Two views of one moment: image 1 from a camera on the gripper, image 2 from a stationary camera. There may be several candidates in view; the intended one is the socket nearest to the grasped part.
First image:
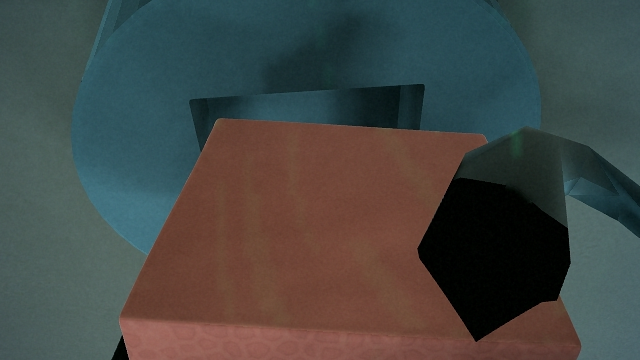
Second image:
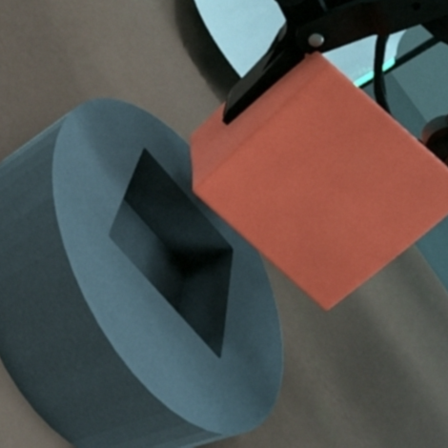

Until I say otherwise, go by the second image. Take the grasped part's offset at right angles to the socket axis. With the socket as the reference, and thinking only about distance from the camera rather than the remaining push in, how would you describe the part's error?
Further from the camera than the target

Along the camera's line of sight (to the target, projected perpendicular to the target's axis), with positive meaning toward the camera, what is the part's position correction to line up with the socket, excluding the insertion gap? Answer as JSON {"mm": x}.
{"mm": 10}

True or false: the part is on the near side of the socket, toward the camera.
False

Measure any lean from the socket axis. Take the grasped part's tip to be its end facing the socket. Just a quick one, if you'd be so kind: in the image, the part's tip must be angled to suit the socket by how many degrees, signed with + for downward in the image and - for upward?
-14°

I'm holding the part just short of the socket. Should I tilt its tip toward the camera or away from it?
Away from the camera.

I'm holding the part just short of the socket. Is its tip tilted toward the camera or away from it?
Toward the camera.
